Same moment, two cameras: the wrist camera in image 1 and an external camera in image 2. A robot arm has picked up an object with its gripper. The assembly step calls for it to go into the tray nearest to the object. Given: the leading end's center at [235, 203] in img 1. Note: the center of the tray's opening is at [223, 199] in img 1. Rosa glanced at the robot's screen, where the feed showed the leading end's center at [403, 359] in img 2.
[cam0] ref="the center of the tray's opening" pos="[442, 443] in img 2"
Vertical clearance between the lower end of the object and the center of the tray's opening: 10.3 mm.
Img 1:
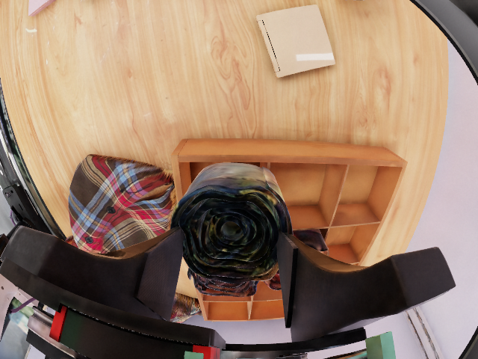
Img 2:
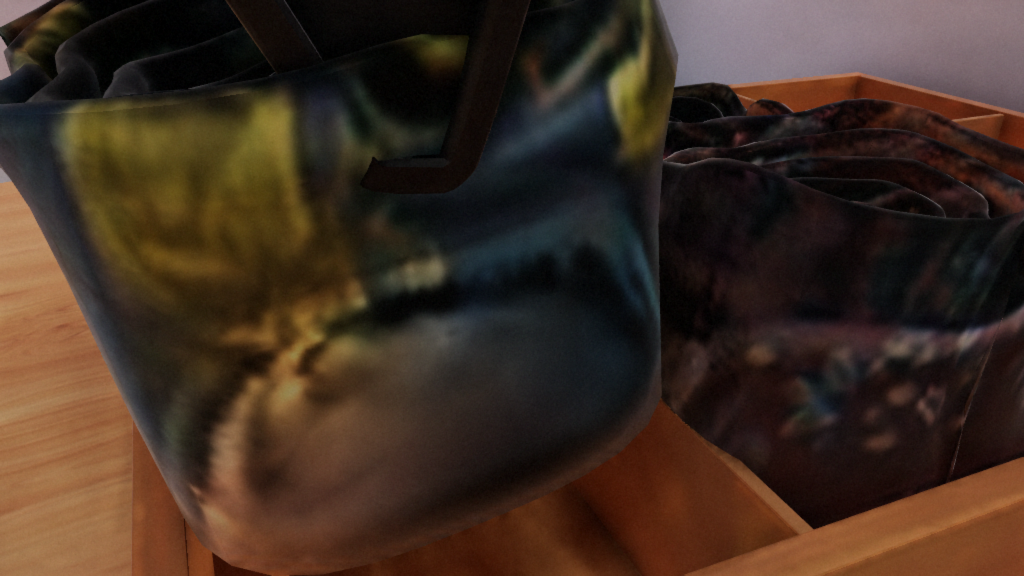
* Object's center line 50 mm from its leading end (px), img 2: [333, 78]
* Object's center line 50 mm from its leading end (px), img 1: [232, 233]
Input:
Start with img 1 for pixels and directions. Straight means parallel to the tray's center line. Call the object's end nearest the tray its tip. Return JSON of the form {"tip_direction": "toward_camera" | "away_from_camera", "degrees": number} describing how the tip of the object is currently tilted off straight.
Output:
{"tip_direction": "away_from_camera", "degrees": 9.4}
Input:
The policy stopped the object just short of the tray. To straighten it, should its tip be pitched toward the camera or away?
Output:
Its tip should be pitched toward the camera.
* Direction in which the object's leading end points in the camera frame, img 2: [0.12, 0.83, 0.55]
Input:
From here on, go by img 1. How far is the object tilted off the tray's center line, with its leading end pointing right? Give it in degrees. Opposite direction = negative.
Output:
4.3
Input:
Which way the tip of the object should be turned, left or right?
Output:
It should be turned to the left.
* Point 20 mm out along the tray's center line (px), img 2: [438, 339]
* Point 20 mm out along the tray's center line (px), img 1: [222, 212]
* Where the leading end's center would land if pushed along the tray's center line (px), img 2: [407, 409]
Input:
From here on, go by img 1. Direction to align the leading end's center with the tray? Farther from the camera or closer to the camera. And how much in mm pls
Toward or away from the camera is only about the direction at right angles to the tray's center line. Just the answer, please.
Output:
Farther, 2.9 mm
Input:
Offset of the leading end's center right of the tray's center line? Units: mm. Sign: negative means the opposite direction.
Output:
11.9
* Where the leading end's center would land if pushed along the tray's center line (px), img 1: [235, 197]
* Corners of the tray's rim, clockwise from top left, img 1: [178, 161], [268, 161], [260, 230], [188, 229]
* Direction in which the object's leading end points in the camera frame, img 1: [0.04, -0.33, 0.94]
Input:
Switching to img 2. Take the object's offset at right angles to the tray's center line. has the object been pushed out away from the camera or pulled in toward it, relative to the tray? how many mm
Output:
pushed out away from the camera, 10.8 mm
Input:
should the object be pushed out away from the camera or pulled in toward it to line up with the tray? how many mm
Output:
pulled in toward the camera, 10.8 mm
